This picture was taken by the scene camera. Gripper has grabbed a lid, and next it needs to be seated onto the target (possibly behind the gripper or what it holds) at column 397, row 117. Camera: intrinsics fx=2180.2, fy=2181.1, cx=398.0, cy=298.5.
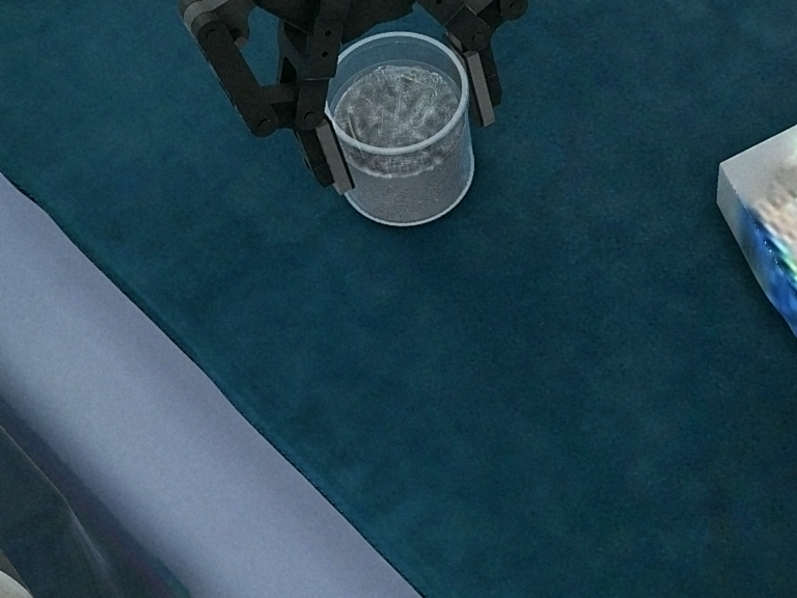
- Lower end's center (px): (395, 101)
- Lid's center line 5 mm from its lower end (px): (394, 94)
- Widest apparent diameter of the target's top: 141 px
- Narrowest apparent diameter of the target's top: 117 px
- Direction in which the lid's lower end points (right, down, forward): [0.09, 0.49, 0.87]
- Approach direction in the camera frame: [0.10, 0.47, 0.88]
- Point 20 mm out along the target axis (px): (392, 89)
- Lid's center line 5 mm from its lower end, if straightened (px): (394, 94)
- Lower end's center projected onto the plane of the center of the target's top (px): (399, 121)
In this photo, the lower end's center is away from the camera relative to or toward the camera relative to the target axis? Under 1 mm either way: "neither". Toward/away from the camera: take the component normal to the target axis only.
Toward
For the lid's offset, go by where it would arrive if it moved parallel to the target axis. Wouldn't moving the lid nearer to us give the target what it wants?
No
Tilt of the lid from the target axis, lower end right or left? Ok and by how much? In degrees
0°
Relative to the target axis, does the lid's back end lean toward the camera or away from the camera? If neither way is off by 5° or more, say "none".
none
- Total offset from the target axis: 2.6 mm
